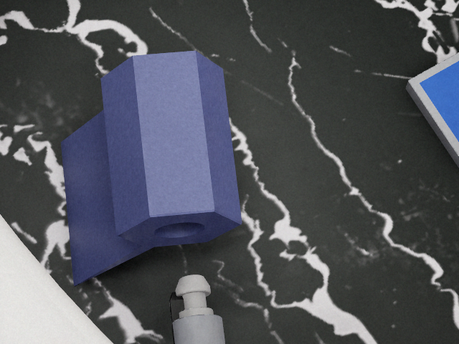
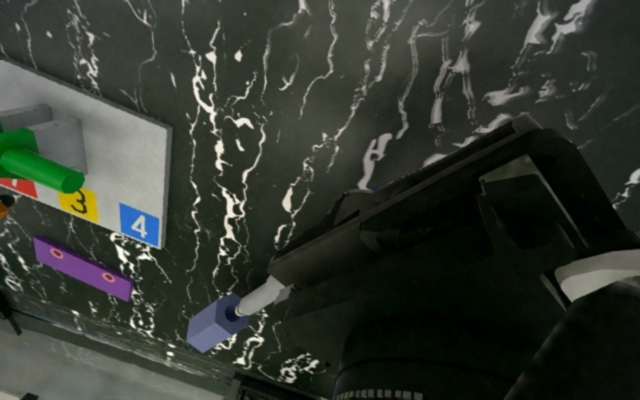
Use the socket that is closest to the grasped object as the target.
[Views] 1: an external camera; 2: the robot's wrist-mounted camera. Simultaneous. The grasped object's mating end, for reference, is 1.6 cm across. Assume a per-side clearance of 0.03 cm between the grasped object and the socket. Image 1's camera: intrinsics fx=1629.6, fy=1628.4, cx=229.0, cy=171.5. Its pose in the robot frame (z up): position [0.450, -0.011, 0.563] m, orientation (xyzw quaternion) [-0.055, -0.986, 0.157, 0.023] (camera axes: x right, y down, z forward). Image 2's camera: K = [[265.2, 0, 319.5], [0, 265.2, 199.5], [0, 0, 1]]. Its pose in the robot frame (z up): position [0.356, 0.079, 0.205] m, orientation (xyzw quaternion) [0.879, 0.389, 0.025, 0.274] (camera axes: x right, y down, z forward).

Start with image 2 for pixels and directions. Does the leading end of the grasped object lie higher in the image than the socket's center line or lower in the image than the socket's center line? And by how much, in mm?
2 mm lower
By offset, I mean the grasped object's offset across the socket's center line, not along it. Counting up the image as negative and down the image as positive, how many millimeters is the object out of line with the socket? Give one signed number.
+2 mm
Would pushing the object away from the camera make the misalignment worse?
No
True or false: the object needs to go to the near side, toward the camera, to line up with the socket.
False
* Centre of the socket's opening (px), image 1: (179, 230)
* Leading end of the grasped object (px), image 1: (191, 277)
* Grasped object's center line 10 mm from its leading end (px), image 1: (195, 308)
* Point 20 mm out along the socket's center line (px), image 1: (186, 290)
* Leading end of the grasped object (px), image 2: (238, 311)
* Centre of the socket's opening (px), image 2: (232, 313)
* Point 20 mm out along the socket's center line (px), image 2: (244, 305)
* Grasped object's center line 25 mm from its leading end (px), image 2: (254, 301)
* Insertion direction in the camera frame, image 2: [-0.70, 0.55, 0.46]
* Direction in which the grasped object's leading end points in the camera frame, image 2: [-0.69, 0.54, 0.48]
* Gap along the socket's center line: 18 mm
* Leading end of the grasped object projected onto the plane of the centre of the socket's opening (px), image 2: (228, 318)
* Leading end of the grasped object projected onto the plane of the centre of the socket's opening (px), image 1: (185, 223)
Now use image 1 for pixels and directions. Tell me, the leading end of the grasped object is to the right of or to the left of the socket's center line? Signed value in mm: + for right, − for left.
+2
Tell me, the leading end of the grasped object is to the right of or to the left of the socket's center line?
Right
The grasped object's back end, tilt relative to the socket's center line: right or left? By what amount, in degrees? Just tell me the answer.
0 deg
